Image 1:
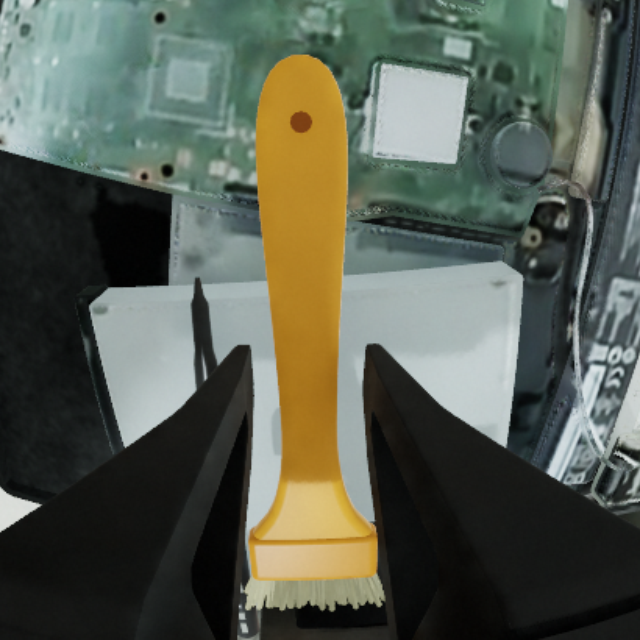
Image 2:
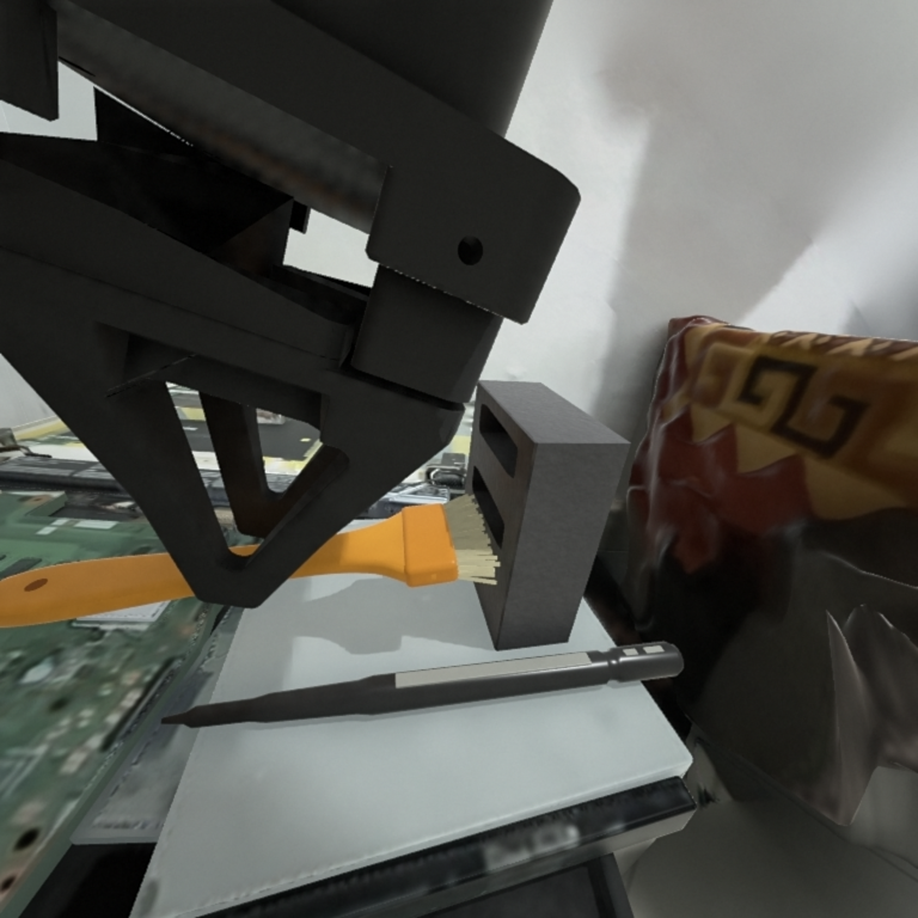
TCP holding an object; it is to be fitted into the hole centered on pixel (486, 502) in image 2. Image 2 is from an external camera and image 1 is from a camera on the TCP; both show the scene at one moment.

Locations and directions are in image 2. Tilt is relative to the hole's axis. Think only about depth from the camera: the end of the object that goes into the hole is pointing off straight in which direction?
Toward the camera
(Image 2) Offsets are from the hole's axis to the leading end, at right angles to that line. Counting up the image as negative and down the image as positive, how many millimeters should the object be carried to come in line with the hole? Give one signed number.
-9.8 mm
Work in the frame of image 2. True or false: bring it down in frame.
False
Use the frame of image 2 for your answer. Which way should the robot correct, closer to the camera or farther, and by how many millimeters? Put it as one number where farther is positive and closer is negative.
+10.5 mm
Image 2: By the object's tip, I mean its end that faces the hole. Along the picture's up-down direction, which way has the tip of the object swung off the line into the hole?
Upward
